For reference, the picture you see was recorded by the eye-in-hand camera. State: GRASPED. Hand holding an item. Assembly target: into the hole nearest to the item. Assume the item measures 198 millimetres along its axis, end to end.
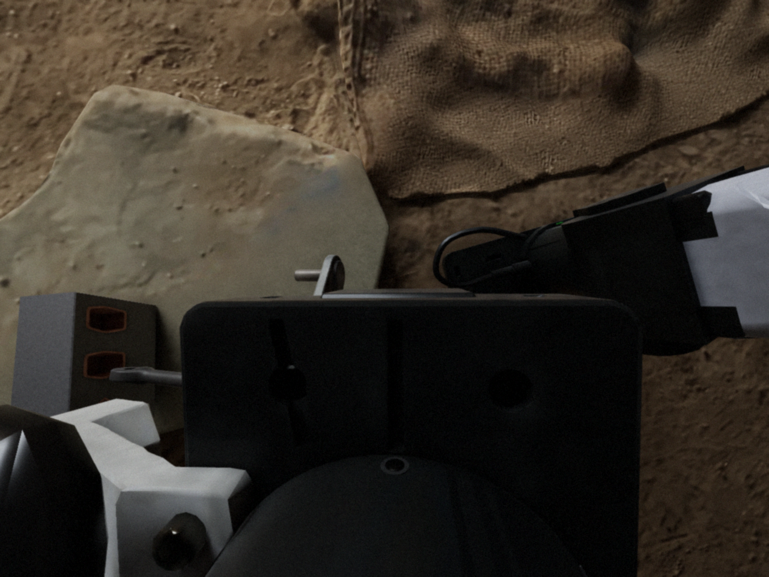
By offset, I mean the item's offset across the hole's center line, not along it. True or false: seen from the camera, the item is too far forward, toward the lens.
True
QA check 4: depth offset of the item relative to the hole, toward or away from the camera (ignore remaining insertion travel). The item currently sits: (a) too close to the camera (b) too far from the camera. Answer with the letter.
a
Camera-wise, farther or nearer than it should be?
Nearer
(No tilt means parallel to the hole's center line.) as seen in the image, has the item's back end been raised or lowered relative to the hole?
it's been lowered.
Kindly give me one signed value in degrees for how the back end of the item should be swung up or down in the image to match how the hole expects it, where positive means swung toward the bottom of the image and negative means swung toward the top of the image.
-8°
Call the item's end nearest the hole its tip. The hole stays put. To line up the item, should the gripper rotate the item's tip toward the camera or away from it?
Rotate the tip 13° toward the camera.
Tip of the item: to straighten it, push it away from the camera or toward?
Toward
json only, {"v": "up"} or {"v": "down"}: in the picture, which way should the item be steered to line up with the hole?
{"v": "up"}
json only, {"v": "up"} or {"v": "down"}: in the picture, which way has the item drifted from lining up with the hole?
{"v": "down"}
